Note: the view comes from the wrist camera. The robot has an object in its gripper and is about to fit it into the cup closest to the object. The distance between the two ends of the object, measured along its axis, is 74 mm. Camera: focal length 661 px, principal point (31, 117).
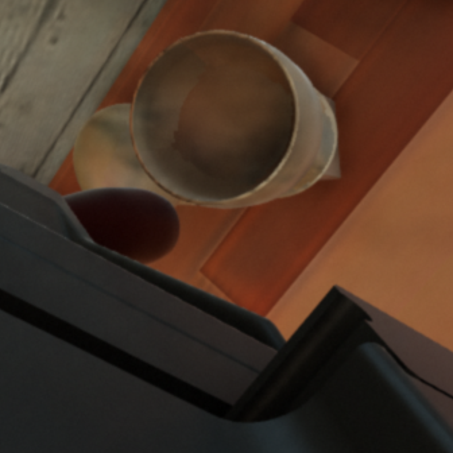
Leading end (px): (150, 226)
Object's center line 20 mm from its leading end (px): (109, 227)
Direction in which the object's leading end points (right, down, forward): [0.61, 0.12, 0.79]
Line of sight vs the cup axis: 23°
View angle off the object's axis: 27°
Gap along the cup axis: 13.8 mm
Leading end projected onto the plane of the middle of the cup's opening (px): (173, 225)
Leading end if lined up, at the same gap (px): (186, 110)
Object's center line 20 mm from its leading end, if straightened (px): (110, 227)
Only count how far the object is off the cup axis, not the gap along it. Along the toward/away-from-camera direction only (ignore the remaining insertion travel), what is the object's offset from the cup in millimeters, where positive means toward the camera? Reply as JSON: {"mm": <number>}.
{"mm": -6.2}
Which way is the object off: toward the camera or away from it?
Away from the camera, 6.2 mm.
